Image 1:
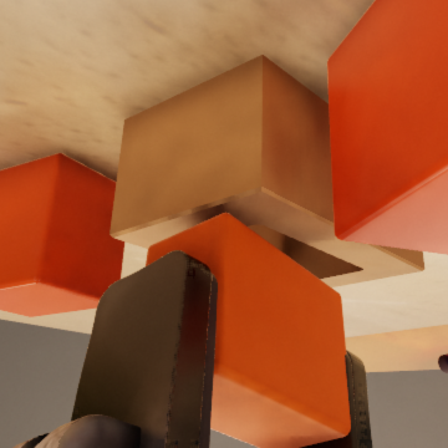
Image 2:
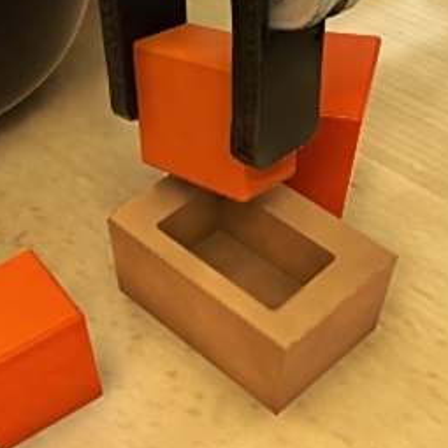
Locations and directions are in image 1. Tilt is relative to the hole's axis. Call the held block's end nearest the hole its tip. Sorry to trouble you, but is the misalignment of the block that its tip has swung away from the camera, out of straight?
Yes
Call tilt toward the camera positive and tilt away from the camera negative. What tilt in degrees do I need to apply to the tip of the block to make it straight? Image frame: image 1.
+15°
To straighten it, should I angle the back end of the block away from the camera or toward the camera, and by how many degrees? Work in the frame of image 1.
Away from the camera, 15 degrees
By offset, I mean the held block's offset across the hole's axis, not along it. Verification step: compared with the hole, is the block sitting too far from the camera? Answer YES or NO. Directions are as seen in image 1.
NO
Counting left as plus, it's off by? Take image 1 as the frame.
5.1 mm
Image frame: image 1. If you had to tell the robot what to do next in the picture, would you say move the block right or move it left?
I'd say move it right.
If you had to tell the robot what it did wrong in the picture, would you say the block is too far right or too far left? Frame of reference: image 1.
I'd say it's too far left.
